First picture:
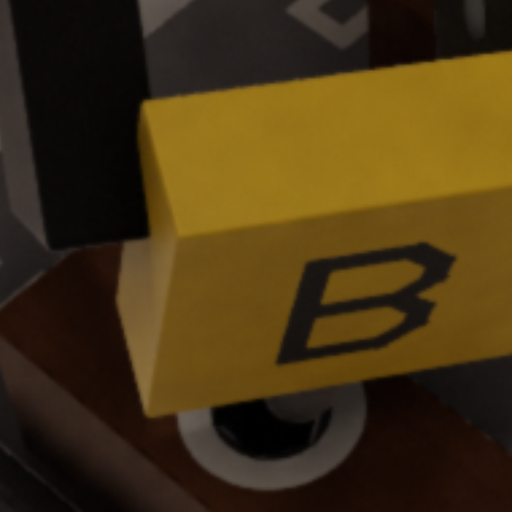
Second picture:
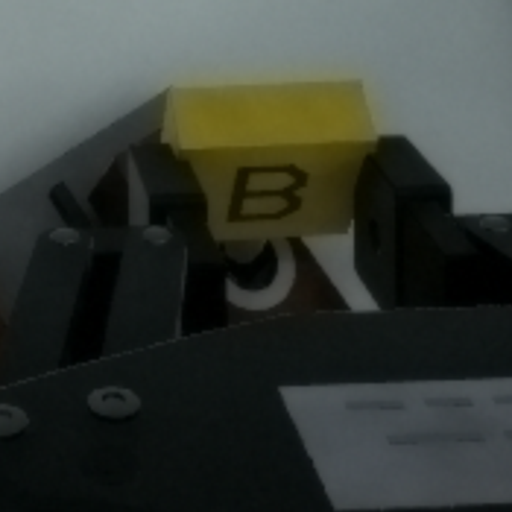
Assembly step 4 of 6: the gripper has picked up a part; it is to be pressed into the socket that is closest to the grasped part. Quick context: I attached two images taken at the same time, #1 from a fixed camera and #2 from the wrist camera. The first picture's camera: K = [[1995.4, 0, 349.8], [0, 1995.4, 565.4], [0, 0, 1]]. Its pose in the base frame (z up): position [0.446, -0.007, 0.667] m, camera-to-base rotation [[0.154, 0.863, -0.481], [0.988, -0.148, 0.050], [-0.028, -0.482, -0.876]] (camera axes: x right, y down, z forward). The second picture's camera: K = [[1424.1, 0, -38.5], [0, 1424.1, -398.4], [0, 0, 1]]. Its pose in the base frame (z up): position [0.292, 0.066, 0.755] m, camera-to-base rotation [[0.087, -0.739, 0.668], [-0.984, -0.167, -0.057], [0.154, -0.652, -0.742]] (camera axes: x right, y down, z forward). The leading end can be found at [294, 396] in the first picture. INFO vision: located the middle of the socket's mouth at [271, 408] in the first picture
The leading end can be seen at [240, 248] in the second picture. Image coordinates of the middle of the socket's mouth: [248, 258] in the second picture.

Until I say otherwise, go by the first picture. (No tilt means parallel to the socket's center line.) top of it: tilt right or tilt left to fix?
left
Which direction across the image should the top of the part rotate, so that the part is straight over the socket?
Left
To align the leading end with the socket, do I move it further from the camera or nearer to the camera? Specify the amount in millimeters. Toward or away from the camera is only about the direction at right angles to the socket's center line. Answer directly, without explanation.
further, 1 mm
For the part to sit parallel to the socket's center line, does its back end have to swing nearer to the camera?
no
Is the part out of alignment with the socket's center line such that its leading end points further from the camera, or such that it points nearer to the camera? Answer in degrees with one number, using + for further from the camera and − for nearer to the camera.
10
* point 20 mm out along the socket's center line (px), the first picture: [251, 239]
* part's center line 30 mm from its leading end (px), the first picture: [366, 181]
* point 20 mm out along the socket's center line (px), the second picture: [293, 213]
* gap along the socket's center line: 2 mm
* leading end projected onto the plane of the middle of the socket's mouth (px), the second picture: [236, 252]
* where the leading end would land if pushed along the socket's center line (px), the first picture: [296, 411]
